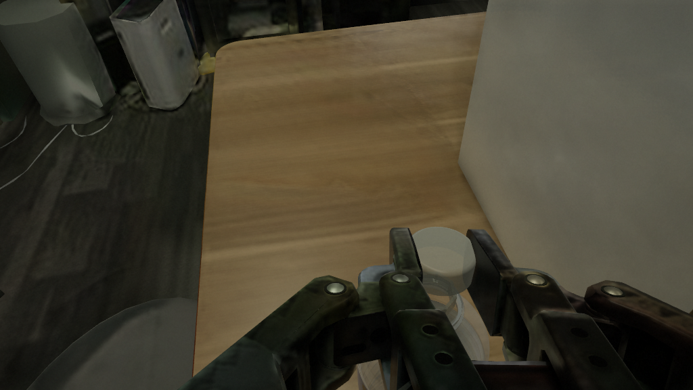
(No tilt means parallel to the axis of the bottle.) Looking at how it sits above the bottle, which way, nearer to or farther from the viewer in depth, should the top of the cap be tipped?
Toward the viewer
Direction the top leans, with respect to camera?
Away from the camera.
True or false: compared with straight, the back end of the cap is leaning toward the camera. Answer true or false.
false
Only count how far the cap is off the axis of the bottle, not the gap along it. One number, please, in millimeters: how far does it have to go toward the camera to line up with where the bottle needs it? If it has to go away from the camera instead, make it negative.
-6.4 mm
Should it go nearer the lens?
No
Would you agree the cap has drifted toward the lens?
Yes
